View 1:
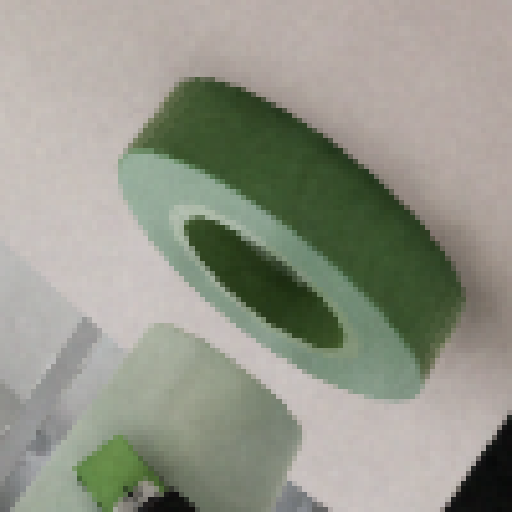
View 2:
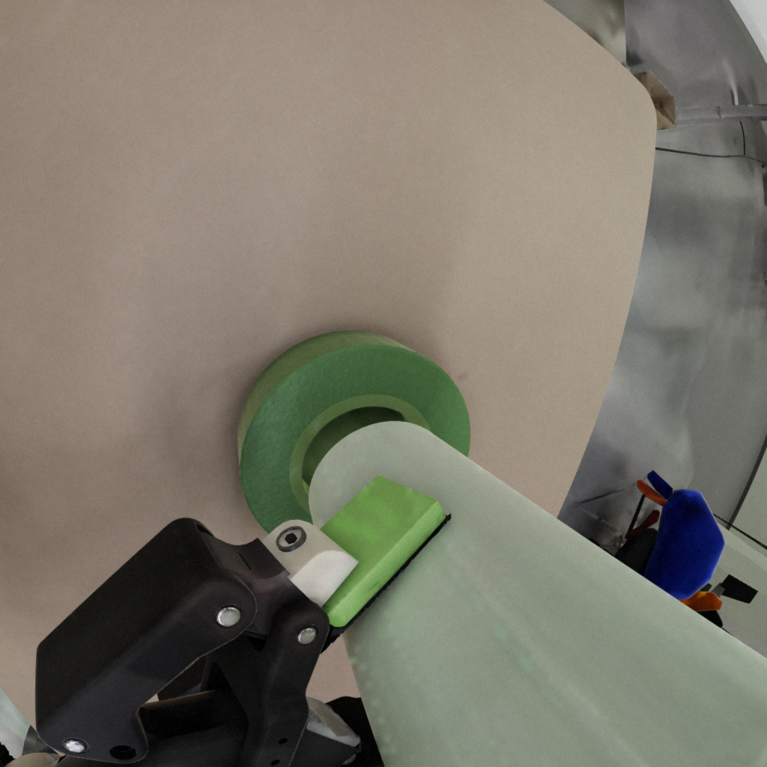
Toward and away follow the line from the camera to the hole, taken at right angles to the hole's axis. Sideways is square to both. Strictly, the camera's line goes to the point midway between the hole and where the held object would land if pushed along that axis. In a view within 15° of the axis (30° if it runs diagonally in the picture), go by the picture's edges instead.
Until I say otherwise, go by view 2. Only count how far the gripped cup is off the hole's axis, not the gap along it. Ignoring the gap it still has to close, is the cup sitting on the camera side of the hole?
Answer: Yes
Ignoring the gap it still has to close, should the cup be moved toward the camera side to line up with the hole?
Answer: No
